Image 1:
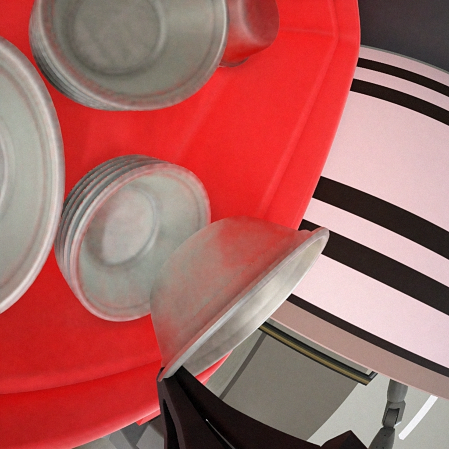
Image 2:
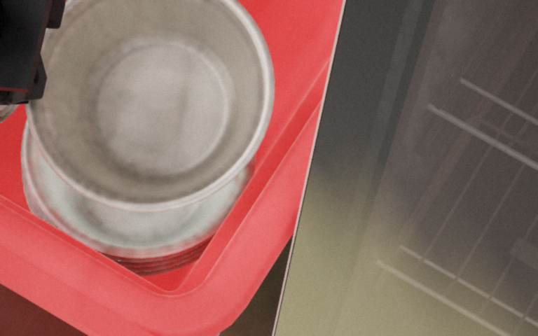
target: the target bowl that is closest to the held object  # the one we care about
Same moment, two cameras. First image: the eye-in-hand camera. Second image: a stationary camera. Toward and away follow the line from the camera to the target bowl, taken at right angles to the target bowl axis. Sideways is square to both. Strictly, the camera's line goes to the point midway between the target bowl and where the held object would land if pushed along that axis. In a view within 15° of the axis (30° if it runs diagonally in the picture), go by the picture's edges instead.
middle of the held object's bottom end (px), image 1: (203,265)
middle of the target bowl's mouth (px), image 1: (154,252)
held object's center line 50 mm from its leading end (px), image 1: (250,314)
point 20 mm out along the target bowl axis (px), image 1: (170,263)
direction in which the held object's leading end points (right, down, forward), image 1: [-0.65, -0.59, 0.48]
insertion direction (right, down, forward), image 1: [-0.78, -0.38, 0.49]
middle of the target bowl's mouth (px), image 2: (140,147)
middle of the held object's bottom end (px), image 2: (159,108)
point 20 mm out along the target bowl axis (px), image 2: (140,134)
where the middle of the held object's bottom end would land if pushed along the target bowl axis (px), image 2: (158,137)
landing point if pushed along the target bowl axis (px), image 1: (165,240)

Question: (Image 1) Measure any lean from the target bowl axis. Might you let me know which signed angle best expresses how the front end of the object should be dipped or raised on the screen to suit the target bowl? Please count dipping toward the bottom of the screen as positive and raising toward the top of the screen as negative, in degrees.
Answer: +13.6°

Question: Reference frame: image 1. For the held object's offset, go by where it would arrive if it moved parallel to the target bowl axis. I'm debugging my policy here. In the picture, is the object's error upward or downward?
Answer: Upward

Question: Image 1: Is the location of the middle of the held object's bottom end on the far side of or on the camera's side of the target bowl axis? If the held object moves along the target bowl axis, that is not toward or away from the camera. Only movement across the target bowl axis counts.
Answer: far side

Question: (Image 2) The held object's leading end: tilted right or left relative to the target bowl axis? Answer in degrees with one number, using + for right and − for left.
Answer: 7.2

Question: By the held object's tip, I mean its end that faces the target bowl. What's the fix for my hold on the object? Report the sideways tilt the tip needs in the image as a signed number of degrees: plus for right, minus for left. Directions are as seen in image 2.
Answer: -7.2°

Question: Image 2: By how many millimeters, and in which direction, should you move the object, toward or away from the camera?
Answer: 7.6 mm toward the camera

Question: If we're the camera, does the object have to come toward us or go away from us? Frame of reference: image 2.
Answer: toward us
